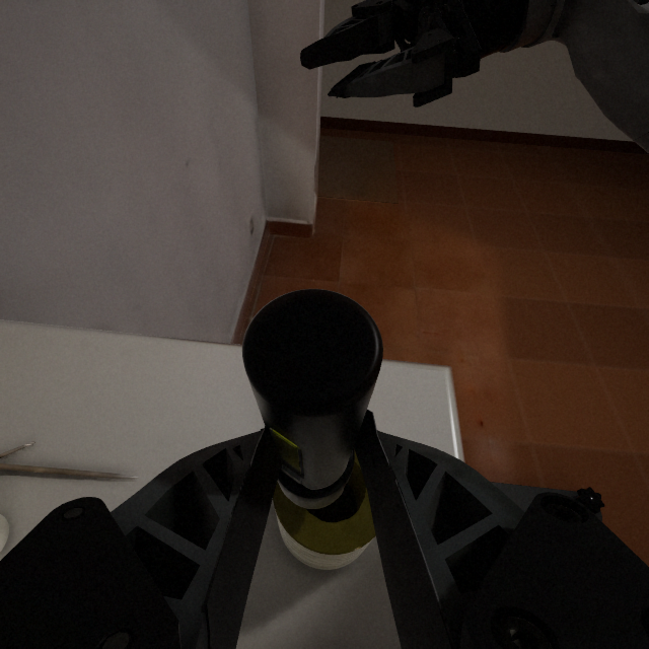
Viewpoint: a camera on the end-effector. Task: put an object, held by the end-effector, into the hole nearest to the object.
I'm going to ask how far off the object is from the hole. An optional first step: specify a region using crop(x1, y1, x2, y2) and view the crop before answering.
crop(190, 310, 450, 570)
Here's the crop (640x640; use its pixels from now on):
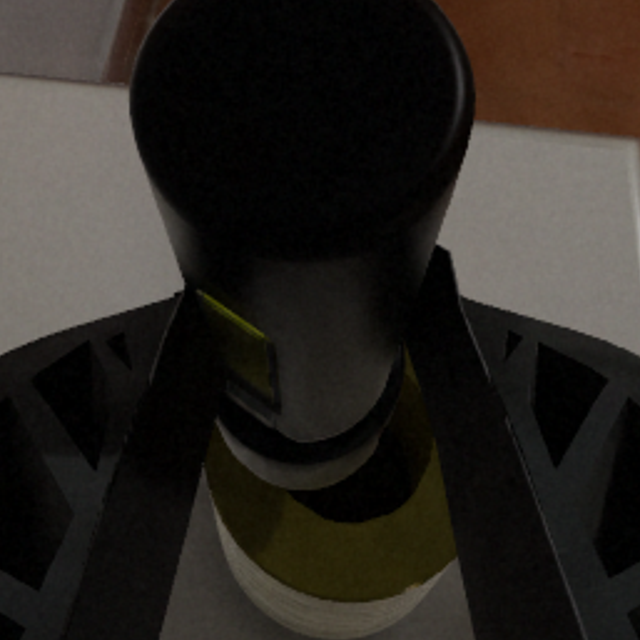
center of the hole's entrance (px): (350, 431)
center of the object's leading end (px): (303, 398)
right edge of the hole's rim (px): (432, 445)
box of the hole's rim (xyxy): [267, 349, 432, 523]
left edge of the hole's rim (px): (268, 417)
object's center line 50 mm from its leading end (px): (303, 326)
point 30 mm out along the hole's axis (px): (360, 381)
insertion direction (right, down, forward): [-0.05, 0.62, 0.78]
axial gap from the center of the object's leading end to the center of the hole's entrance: 20 mm
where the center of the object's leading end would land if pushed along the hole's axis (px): (301, 431)
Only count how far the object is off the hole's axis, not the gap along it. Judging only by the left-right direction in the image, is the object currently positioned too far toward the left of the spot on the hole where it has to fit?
Yes
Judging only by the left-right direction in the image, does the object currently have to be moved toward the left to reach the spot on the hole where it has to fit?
No
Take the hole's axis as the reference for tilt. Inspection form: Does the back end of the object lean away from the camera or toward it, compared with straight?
The back end leans 7° toward the camera.
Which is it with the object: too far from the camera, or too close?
Too close to the camera, 2 mm.
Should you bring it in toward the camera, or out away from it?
Out away from it
